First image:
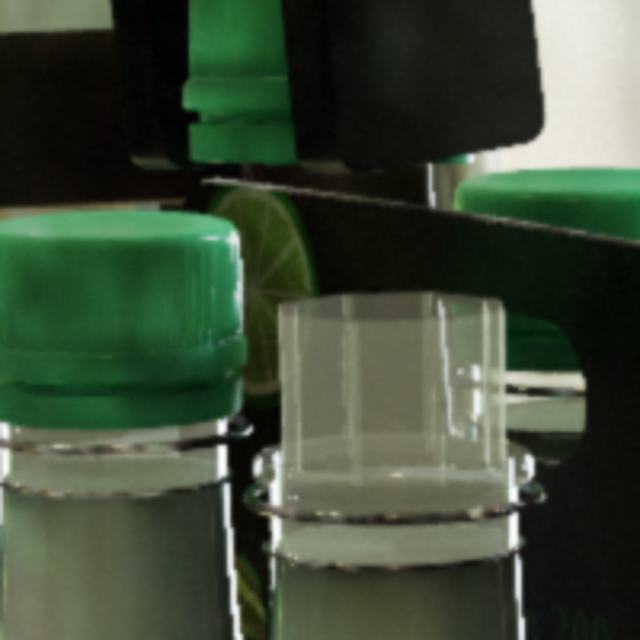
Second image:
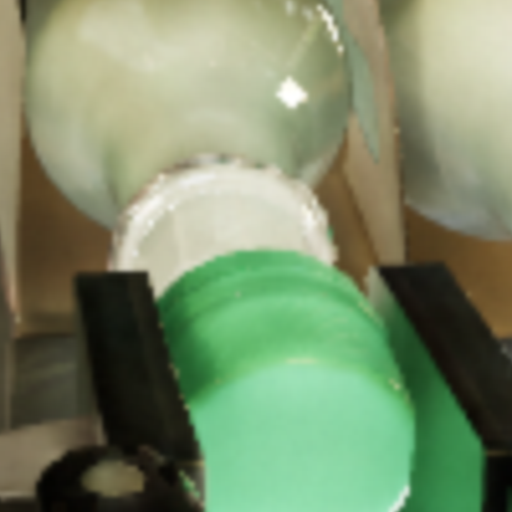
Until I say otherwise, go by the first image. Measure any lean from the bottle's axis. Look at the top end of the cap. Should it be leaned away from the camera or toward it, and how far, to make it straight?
Toward the camera, 5 degrees
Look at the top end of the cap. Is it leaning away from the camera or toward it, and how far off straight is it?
Away from the camera, 5 degrees
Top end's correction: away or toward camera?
toward
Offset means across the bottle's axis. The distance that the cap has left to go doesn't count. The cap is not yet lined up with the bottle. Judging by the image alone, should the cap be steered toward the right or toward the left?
Toward the right
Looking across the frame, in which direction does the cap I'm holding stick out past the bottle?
To the left.
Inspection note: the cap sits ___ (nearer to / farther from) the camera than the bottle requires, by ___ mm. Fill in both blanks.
Nearer to, 2.8 mm
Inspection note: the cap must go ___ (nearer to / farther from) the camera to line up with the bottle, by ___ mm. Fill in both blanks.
Farther from, 2.8 mm
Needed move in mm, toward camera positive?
-2.8 mm
